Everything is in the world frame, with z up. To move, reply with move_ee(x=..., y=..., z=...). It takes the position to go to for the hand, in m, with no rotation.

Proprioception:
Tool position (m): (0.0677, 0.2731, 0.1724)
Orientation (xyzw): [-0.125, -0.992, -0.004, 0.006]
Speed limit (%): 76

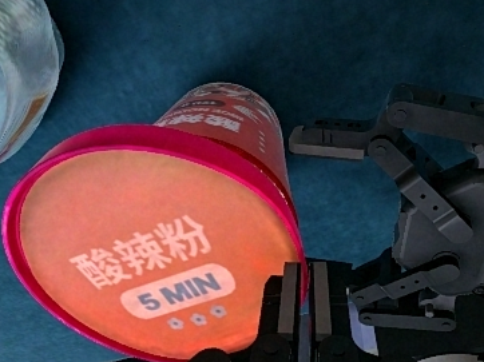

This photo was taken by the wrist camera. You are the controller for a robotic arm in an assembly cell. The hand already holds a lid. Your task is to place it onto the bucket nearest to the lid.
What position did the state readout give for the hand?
(0.0677, 0.2731, 0.1724)

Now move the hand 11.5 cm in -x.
move_ee(x=-0.0473, y=0.2731, z=0.1724)
